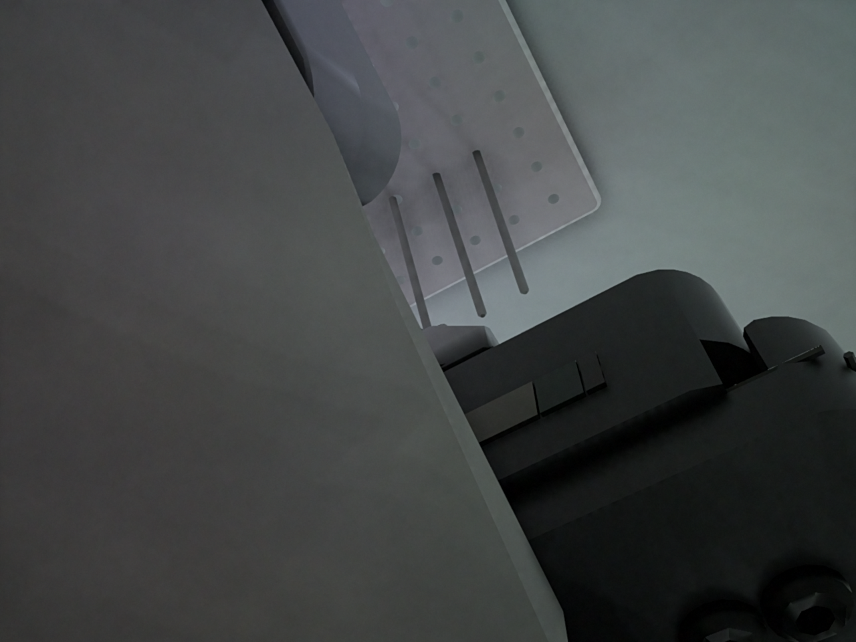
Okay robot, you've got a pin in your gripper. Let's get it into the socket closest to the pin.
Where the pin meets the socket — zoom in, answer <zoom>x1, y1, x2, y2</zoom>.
<zoom>340, 160, 480, 300</zoom>
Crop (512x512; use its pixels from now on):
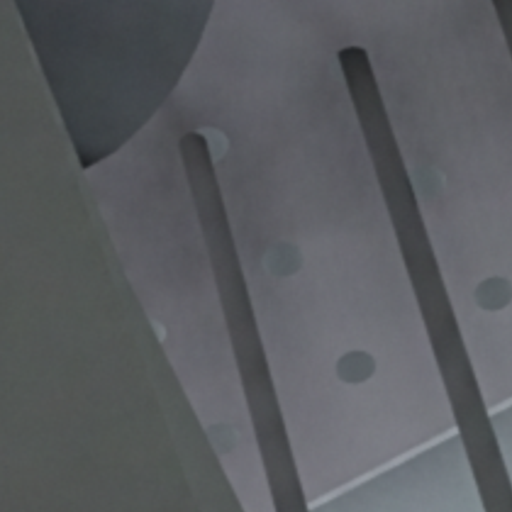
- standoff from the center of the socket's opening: 1 mm
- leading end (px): (190, 137)
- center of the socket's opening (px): (206, 145)
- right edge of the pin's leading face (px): (204, 134)
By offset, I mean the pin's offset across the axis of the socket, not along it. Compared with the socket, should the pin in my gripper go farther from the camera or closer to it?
It should go farther from the camera.
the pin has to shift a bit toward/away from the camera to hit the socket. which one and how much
away, 1 mm
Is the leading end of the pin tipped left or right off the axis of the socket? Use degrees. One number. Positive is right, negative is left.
-2
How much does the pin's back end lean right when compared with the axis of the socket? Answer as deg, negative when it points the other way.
+2
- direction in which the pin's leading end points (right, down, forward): [-0.20, -0.72, 0.67]
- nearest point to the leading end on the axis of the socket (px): (207, 151)
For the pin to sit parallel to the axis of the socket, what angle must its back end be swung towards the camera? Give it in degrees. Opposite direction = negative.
+7
